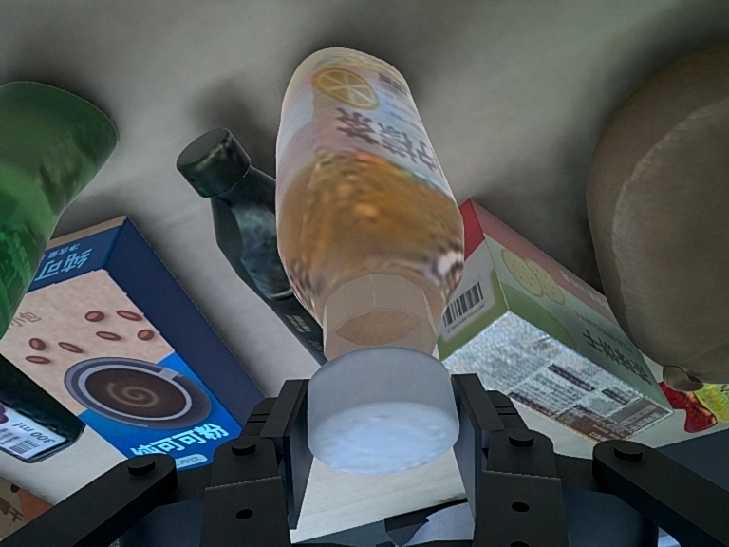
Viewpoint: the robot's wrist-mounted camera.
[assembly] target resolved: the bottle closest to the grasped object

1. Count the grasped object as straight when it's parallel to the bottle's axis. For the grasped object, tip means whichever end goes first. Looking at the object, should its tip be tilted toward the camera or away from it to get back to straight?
away
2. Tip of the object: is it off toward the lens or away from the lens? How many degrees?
Toward the lens, 5.7°
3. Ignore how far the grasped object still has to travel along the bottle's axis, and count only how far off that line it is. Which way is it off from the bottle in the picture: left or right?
Left
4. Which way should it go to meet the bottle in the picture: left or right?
Right
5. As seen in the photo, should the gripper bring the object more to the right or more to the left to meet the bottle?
It should bring it more to the right.
